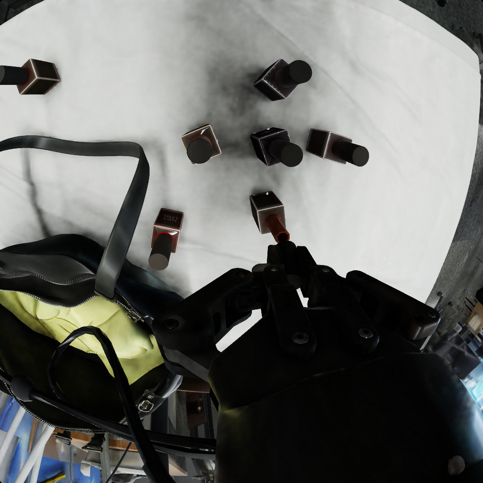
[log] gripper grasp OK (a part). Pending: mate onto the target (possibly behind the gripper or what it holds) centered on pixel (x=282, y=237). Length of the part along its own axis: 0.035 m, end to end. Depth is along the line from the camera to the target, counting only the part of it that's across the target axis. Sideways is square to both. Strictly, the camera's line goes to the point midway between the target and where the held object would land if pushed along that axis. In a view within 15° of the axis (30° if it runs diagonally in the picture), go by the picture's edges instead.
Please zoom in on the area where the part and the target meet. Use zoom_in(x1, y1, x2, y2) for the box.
zoom_in(250, 210, 350, 310)
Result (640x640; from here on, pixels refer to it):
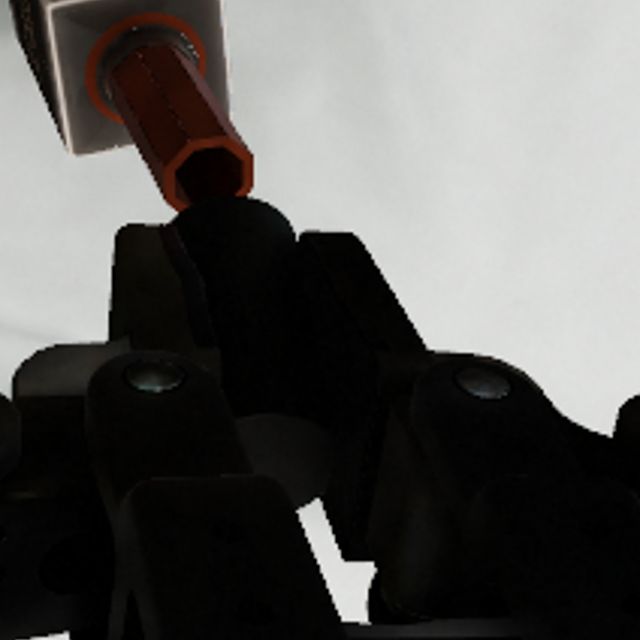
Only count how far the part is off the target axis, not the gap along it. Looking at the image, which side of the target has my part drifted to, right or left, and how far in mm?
Left, 2.4 mm
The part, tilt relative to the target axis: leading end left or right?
right
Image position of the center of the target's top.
(209, 179)
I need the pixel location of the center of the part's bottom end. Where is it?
(226, 249)
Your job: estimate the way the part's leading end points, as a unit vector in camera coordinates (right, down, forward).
[0.04, -0.62, 0.78]
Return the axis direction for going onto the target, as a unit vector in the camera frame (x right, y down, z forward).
[-0.13, -0.50, 0.86]
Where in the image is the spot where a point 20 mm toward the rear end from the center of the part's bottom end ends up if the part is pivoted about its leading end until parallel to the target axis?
(279, 347)
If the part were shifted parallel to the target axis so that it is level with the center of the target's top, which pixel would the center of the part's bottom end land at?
(190, 183)
